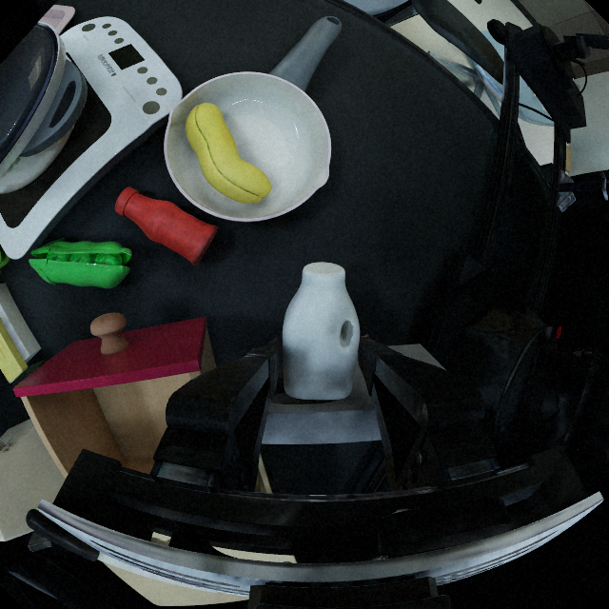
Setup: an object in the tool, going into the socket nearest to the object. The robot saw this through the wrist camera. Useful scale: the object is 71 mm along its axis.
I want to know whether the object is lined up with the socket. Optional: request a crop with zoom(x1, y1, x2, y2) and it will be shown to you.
zoom(140, 210, 370, 440)
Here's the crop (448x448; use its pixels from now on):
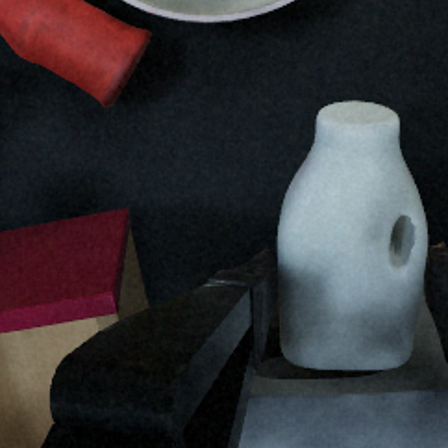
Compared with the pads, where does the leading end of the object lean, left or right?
left
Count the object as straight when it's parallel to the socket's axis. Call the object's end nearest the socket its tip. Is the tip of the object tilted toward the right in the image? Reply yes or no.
no
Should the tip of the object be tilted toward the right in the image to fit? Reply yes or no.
yes
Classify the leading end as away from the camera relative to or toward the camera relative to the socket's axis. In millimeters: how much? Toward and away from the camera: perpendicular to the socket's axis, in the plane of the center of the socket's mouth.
toward, 1 mm
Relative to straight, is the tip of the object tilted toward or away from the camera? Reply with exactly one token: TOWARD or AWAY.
AWAY
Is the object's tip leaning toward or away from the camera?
It's leaning away from the camera.
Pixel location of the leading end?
(346, 337)
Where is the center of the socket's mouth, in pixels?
(318, 349)
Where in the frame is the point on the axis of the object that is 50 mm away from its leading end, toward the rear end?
(354, 191)
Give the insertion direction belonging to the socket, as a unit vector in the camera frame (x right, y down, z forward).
[0.05, 0.98, 0.21]
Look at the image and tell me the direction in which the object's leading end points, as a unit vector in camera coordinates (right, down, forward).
[-0.02, 0.89, 0.46]
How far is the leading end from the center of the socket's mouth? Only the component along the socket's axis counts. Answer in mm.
5 mm
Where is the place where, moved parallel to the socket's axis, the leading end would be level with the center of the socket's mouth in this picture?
(346, 350)
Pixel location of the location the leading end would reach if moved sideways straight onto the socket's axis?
(317, 336)
